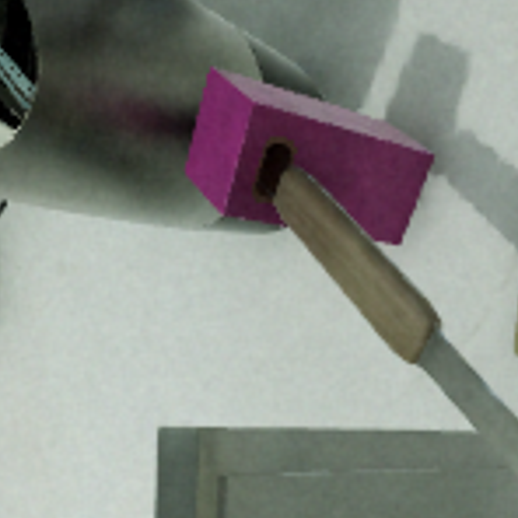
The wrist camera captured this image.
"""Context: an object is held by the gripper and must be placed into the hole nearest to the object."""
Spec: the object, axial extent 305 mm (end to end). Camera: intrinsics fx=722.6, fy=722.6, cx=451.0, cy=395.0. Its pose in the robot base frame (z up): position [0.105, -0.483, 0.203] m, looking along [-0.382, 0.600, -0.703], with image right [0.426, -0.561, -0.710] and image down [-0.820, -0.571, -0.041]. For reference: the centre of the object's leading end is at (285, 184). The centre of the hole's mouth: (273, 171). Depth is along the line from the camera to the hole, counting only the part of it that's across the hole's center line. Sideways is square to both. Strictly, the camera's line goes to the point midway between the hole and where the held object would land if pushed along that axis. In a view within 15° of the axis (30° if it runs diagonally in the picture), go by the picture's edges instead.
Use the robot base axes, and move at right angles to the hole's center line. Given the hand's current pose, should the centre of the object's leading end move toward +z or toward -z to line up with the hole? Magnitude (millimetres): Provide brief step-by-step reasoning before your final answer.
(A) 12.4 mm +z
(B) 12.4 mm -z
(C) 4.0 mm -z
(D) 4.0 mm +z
Move toward the bottom of the picture ≈ -0.7 mm, along [-0.91, 0.00, 0.41]
Move away from the viewer ≈ -4.7 mm, along [-0.41, 0.00, -0.91]
z: -0.7 × 0.41 + -4.7 × -0.91 = 4.0 mm
Final answer: D

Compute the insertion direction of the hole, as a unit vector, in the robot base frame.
[0.00, 1.00, 0.00]

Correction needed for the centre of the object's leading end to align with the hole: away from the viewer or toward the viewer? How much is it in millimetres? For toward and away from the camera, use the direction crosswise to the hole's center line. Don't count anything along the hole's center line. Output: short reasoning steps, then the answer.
Leading end at (285, 184), hole at (273, 171)
Gap along the axis ≈ 3.8 mm
Pushed straight in, it lands at (281, 180)
Its miss has a component of 11.8 px away from the viewer
Scale that way ≈ 2.49 px/mm
Offset = 11.8 / 2.49 = 4.7 mm
Final answer: 4.7 mm toward

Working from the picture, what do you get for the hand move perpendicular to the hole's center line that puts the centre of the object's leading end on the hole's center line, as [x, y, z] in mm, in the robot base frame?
[2.6, 0.0, 4.0]

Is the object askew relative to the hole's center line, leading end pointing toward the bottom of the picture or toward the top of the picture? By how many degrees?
3 deg up

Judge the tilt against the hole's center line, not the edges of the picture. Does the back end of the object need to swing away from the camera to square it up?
No

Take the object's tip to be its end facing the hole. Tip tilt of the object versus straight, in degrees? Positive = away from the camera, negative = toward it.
-4°
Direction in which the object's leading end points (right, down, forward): [-0.56, -0.64, 0.53]
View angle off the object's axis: 37 deg
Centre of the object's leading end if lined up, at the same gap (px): (278, 175)
